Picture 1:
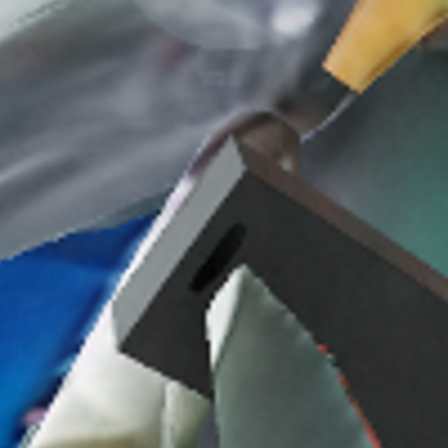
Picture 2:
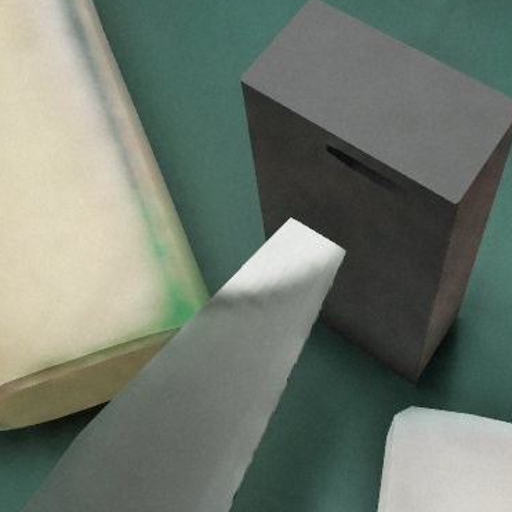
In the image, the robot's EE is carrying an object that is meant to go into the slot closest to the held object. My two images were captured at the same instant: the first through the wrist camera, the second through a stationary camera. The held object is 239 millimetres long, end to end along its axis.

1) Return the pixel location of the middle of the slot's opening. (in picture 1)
(219, 258)
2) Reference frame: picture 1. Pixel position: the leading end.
(227, 290)
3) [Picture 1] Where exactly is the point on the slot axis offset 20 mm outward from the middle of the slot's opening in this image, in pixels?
(236, 322)
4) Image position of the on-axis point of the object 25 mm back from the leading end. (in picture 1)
(271, 379)
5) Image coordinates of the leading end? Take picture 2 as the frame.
(318, 234)
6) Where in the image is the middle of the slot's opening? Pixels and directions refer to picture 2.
(365, 171)
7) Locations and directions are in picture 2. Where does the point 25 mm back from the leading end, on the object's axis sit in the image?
(203, 417)
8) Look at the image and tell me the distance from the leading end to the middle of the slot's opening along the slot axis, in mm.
11 mm
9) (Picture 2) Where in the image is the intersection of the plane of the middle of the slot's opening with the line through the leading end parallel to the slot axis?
(365, 171)
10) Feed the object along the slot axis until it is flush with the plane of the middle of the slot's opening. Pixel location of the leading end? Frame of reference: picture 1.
(219, 259)
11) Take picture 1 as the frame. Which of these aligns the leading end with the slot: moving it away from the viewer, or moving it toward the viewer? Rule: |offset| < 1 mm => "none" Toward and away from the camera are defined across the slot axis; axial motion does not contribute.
none
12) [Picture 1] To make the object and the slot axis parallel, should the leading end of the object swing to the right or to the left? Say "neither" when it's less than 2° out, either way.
right
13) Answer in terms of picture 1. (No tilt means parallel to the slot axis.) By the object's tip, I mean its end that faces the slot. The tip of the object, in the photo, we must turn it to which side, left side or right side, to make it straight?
right
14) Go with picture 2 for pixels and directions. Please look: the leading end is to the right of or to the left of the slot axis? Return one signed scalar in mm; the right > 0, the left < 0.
0
